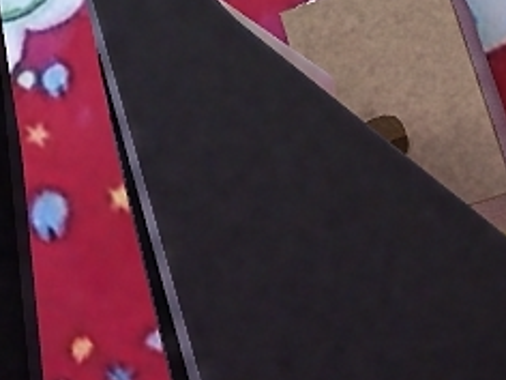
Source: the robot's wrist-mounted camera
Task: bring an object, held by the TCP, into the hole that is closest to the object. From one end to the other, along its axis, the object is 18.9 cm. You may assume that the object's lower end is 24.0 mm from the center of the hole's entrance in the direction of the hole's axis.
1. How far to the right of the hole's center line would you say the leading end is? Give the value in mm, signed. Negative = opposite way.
-3.3

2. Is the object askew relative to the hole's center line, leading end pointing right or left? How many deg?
Can't tell exactly from this view: probably between 39° left and 15° right. I'd look again from closer, or from another side.

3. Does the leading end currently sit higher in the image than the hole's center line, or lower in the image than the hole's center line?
Higher

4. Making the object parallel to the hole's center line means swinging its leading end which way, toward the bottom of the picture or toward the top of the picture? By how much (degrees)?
Can't tell exactly from this view: somewhere between 31° up and 23° down. I'd look again from closer, or from another side.
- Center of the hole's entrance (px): (382, 141)
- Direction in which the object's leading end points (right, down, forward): [0.35, 0.21, 0.91]
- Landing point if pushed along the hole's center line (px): (361, 125)
